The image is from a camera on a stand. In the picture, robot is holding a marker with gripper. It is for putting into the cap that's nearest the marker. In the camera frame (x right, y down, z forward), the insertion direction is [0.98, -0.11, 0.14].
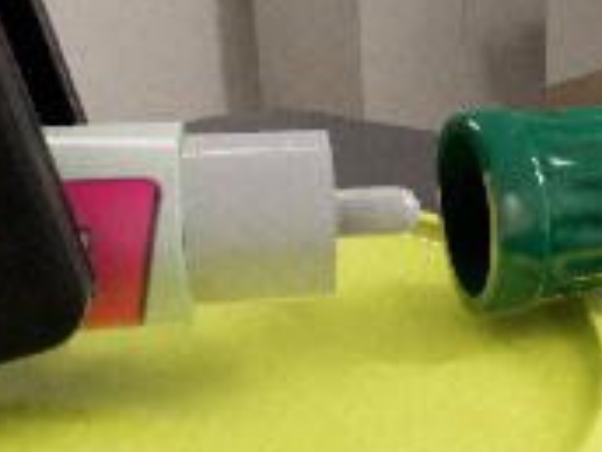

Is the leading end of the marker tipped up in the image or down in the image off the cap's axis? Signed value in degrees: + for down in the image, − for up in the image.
4
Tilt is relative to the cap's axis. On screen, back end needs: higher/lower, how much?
Lower, 4°
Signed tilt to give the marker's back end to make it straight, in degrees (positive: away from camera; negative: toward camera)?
-2°
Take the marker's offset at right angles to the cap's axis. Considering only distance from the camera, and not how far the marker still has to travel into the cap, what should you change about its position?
Move it farther from the camera
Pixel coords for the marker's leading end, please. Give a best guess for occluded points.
(420, 210)
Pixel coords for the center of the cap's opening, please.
(463, 214)
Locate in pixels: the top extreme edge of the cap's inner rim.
(454, 131)
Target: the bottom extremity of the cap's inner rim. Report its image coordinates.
(472, 297)
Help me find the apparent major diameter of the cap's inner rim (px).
165 px
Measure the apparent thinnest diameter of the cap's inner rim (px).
47 px
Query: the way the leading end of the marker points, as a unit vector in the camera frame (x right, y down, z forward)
[0.99, -0.05, 0.10]
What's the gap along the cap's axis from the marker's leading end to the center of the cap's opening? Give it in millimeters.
5.4 mm
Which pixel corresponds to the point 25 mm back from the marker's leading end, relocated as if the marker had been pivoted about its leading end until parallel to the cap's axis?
(108, 245)
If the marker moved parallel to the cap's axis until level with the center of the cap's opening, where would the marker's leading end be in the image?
(483, 203)
